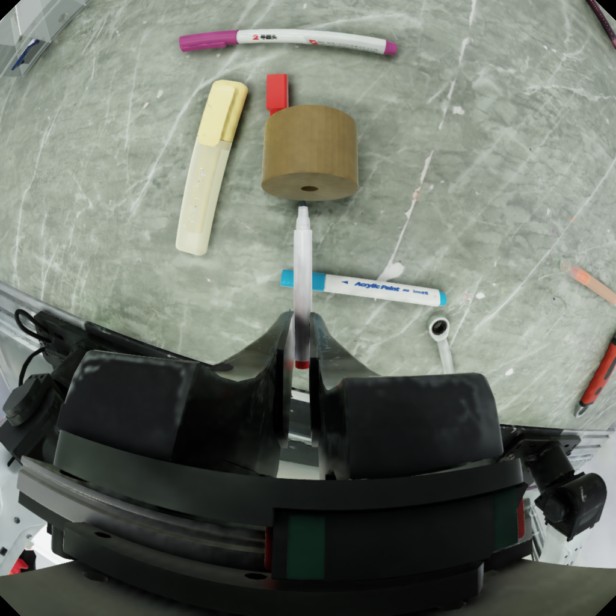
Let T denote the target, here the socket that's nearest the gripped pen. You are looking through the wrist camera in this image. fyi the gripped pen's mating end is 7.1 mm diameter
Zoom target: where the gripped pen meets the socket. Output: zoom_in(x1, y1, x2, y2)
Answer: zoom_in(250, 160, 350, 260)
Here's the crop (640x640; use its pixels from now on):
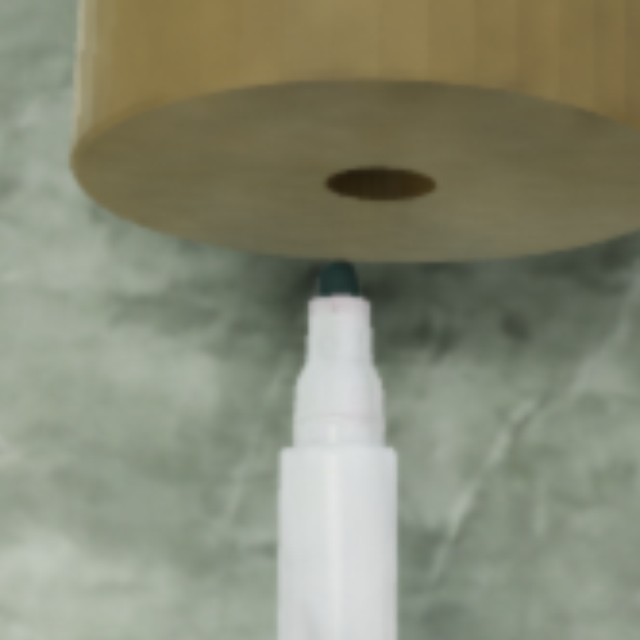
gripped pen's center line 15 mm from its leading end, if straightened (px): [335, 442]
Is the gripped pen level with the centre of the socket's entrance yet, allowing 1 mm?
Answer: no
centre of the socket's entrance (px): [380, 184]
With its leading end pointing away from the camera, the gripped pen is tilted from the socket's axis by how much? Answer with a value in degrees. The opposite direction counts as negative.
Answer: -1
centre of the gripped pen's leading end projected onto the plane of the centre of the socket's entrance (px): [341, 191]
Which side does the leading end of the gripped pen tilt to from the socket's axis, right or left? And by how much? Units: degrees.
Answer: 1 degree left
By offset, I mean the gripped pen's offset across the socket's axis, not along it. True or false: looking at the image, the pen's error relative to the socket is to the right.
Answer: False
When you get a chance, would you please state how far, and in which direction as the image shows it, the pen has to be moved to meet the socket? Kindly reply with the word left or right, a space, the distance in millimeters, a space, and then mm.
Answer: right 3.1 mm
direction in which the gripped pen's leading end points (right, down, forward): [0.00, -0.99, -0.12]
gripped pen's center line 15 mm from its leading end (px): [338, 443]
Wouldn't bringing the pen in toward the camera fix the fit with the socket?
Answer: Yes
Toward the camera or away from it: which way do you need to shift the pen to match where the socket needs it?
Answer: Toward
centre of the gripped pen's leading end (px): [339, 260]
